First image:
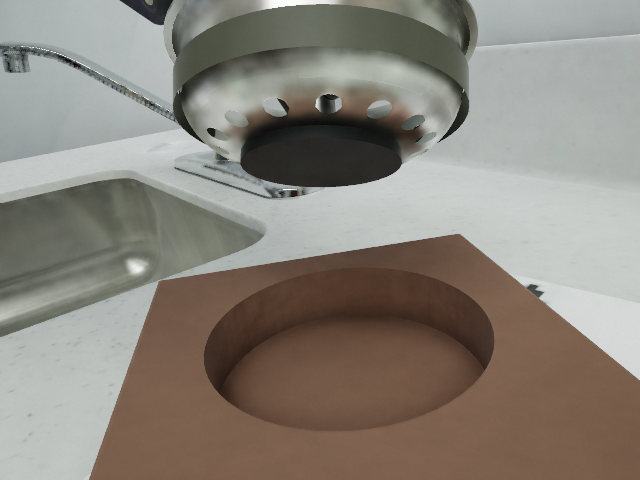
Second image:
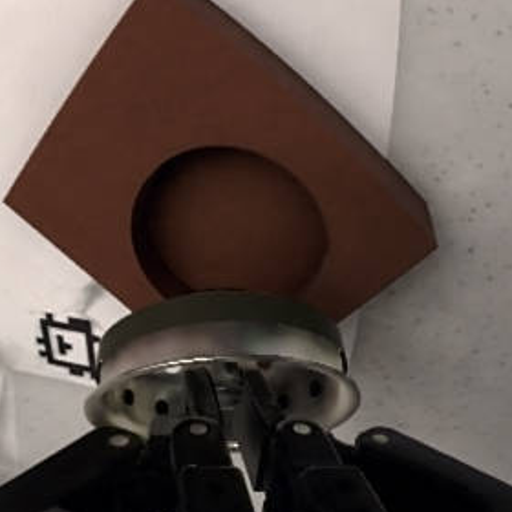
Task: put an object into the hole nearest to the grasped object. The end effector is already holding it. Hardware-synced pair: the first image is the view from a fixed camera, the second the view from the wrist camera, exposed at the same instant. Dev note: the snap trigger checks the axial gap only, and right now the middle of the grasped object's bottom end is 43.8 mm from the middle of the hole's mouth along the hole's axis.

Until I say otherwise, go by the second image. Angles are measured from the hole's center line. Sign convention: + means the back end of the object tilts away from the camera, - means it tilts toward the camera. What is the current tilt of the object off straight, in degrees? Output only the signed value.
+20.4

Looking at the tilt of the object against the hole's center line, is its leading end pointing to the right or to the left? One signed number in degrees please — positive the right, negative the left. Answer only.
-23.8

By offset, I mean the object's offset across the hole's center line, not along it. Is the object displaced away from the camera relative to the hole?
Yes

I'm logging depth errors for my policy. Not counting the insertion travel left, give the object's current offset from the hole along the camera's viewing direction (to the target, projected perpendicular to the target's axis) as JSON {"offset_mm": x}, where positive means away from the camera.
{"offset_mm": 2.5}
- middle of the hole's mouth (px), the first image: (345, 328)
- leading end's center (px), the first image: (321, 166)
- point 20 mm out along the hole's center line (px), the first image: (339, 262)
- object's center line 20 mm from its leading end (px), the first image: (320, 94)
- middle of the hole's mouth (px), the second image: (226, 244)
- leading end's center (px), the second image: (218, 323)
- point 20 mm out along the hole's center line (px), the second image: (213, 269)
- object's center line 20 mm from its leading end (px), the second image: (221, 381)
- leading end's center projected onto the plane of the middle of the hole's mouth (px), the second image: (245, 259)
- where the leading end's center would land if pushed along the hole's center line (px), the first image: (336, 311)
